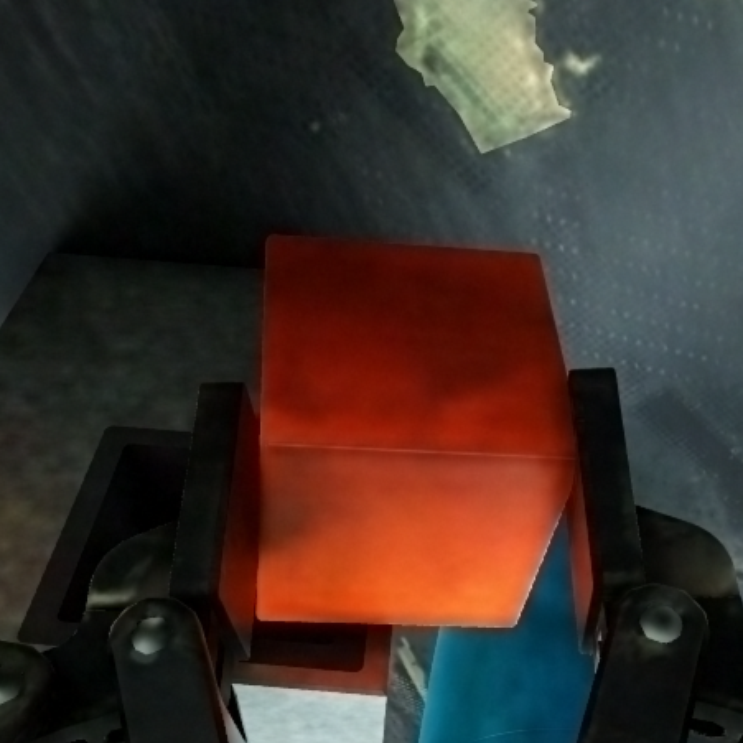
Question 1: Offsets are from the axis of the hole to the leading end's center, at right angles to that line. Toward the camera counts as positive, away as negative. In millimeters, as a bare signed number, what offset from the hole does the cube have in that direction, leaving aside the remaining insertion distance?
6.7

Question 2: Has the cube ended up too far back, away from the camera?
No

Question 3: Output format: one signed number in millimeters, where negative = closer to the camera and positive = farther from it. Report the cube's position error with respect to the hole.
-6.7

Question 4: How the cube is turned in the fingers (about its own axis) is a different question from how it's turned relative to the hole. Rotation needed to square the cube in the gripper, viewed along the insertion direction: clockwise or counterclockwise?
Clockwise

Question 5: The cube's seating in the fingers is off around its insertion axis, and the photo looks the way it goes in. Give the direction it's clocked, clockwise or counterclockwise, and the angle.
counterclockwise, 4°

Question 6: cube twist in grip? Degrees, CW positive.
-4°

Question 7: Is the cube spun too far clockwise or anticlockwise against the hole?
anticlockwise

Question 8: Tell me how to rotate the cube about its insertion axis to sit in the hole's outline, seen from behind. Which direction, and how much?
Clockwise, 7 degrees

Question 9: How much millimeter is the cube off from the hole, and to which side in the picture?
31.4 mm to the right

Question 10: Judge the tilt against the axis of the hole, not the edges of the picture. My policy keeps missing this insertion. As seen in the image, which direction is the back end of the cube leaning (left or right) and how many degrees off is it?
Right, 4 degrees

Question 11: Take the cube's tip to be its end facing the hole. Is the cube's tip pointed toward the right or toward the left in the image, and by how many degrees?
Toward the left, 4°

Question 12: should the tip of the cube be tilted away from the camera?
no

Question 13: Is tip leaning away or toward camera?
away
